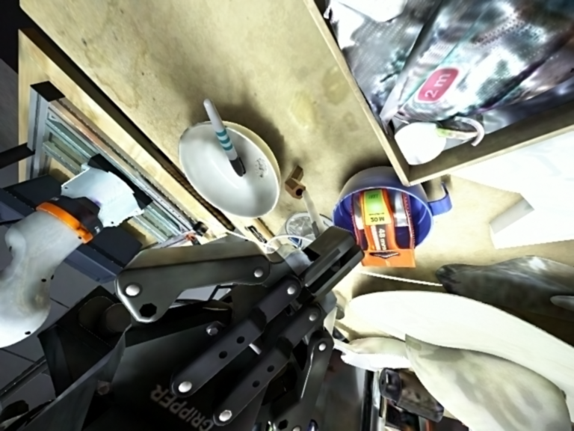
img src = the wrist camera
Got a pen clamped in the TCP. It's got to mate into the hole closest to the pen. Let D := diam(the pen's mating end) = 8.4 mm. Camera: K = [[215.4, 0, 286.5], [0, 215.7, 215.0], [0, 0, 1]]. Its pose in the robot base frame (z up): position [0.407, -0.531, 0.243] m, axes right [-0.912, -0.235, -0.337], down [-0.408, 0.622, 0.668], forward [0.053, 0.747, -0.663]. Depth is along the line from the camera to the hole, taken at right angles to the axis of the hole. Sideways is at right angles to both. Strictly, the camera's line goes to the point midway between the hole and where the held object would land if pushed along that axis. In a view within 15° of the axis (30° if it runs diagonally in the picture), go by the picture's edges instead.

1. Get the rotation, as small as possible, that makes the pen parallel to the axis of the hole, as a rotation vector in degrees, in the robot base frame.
[0, -17, -9]
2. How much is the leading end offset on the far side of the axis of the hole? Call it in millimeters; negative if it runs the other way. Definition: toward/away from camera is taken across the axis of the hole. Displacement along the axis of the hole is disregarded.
2.0
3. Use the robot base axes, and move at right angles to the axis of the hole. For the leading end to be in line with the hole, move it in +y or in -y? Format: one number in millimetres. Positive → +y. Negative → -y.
1.3
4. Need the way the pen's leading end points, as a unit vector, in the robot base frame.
[0.23, 0.47, -0.85]
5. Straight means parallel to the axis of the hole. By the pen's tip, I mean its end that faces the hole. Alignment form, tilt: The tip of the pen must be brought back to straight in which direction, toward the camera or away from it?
The tip must be brought back 18° toward the camera.
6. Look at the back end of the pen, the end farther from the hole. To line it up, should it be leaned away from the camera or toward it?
Away
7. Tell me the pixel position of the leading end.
(305, 193)
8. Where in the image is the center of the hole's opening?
(299, 192)
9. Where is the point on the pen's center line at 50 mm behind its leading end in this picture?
(311, 208)
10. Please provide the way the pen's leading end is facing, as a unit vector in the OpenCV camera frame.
[-0.03, -0.37, 0.93]
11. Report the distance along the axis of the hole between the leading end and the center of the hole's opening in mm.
8.9 mm
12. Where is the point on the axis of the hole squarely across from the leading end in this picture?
(302, 195)
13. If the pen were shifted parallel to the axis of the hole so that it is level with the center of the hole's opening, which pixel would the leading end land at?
(302, 191)
